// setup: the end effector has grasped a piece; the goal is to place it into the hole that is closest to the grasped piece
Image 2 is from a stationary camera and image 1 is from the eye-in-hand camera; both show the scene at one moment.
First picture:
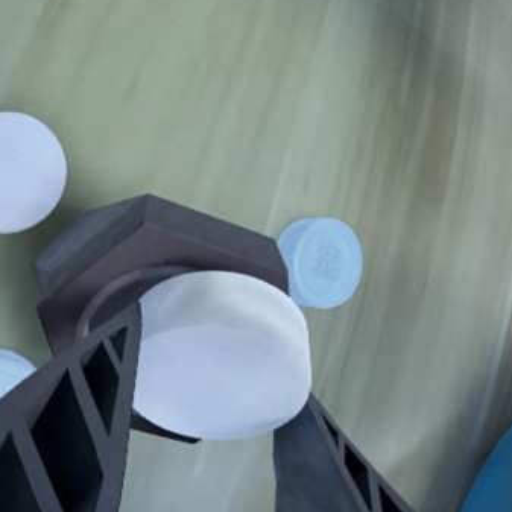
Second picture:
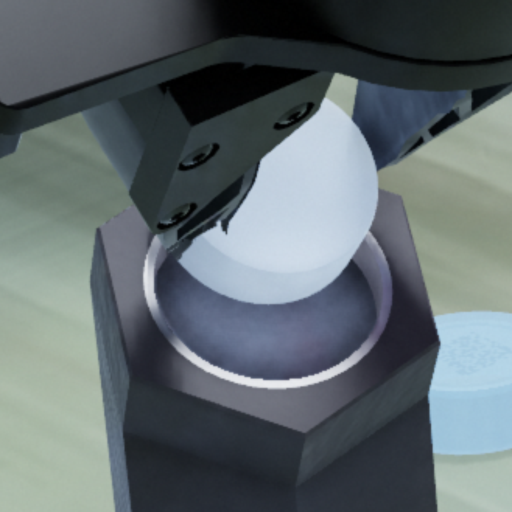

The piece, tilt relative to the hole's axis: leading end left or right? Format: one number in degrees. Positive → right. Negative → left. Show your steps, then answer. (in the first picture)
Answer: Leading end at (217, 338)
10 mm back along its center line: (214, 381)
If it were straight, that would be at (222, 373)
The difference has a component of 7.6 px left
At about 6.03 px/mm, that's 7.6 / 6.03 = 1.3 mm
Its rear end leans asin(1.3 / 10) = 7° that way, so its leading end points right
So: 7

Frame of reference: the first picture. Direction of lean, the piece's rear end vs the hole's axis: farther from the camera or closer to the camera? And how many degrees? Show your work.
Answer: Leading end at (217, 338)
10 mm back along its center line: (214, 381)
If it were straight, that would be at (222, 373)
The difference has a component of 9.5 px farther from the camera
At about 4.58 px/mm, that's 9.5 / 4.58 = 2.1 mm
Its rear end leans asin(2.1 / 10) = 12° that way, so its leading end points closer to the camera
So: 12 deg farther

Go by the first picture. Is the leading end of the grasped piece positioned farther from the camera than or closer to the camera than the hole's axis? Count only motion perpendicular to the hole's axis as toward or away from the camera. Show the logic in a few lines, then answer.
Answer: The first picture: leading end at (217, 338), hole at (171, 351)
The second picture: leading end at (257, 206), hole at (268, 283)
Let g be the gap along the axis, d the offset away from the first picture's camera, and s the offset to the right in the first picture
s ≈ 8.8 mm
In the first picture it looks -2.5 mm out along the axis: 0.6 g + 0.8 d - 0.06 s = -2.5
In the second picture it looks 11.3 mm out along the axis: 0.57 g - 0.23 d + 0.79 s = 11.3
Solving: g = 5.1 mm, d = -6.3 mm
So: closer

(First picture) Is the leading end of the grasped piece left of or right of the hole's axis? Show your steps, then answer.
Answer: Leading end at (217, 338), hole at (171, 351)
Gap along the axis ≈ 5.1 mm
Pushed straight in, it lands at (215, 322)
Its miss has a component of 45.9 px right
Scale that way ≈ 5.21 px/mm
Offset = 45.9 / 5.21 = 8.8 mm
So: right
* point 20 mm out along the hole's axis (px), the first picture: (171, 424)
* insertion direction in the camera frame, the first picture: [-0.09, -0.43, 0.90]
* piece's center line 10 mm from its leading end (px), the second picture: (273, 180)
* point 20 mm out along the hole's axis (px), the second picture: (282, 208)
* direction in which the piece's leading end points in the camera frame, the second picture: [-0.26, 0.36, 0.89]
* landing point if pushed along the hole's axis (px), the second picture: (254, 225)

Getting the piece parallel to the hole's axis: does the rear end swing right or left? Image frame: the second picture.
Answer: left

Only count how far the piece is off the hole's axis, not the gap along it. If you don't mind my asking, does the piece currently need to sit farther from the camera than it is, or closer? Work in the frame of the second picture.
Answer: closer

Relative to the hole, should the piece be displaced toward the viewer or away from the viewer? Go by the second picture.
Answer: Toward the viewer
